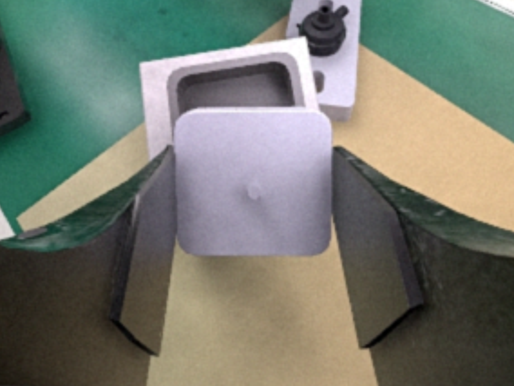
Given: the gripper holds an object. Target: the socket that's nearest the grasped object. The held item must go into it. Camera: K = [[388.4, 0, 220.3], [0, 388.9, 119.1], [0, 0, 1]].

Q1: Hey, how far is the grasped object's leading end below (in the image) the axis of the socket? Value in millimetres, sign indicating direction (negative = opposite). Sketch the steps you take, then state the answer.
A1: Leading end at (250, 171), socket at (238, 120)
Gap along the axis ≈ 25.2 mm
Pushed straight in, it lands at (251, 173)
Its miss has a component of 53.4 px toward the bottom of the picture
Scale that way ≈ 2.11 px/mm
Offset = 53.4 / 2.11 = 25.3 mm
Answer: +25.3
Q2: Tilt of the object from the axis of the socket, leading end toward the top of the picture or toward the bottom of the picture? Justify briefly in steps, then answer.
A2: Leading end at (250, 171)
30 mm back along its center line: (254, 191)
If it were straight, that would be at (249, 167)
The difference has a component of 23.5 px toward the bottom of the picture
At about 3.09 px/mm, that's 23.5 / 3.09 = 7.6 mm
Its tail end leans asin(7.6 / 30) = 15° that way, so its leading end points toward the top of the picture
Answer: up
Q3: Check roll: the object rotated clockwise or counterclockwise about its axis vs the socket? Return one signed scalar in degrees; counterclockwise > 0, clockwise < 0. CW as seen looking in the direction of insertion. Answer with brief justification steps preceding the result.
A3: Across its leading end, its midline runs from (183, 172) to (319, 171)
Matched to the socket, that would run from (183, 181) to (319, 162)
So it's rolled about 8° clockwise
Answer: -8
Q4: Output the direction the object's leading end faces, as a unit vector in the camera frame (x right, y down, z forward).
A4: [0.04, -0.08, 1.00]
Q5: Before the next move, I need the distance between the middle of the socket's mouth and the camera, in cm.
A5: 18.7 cm
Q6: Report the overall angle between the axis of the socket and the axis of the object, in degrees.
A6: 15 degrees
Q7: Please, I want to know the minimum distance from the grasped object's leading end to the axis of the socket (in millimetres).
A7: 26.0 mm
